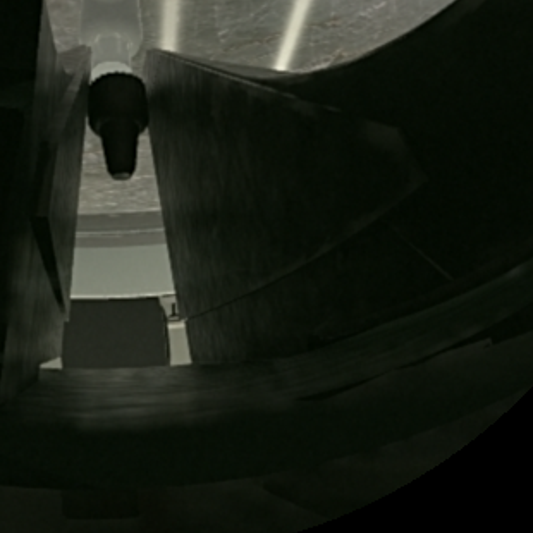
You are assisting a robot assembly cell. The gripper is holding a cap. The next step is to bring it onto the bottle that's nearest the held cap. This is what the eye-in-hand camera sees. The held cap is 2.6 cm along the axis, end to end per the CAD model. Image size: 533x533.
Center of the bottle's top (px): [111, 74]
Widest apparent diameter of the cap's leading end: 58 px
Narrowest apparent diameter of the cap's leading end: 35 px
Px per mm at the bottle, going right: 3.5
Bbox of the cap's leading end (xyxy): [88, 70, 145, 105]
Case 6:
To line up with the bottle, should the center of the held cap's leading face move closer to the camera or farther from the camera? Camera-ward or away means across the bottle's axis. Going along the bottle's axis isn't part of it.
Farther
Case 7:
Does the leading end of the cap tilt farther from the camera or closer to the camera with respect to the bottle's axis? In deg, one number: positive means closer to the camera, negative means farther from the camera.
0
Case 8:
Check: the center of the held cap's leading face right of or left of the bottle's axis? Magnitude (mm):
1.3 mm right
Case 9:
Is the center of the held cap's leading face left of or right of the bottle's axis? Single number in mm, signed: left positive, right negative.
-1.3
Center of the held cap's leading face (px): [117, 89]
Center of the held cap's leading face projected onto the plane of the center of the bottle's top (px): [116, 64]
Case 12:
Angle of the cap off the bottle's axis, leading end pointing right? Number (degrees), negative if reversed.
-1
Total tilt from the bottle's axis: 1°
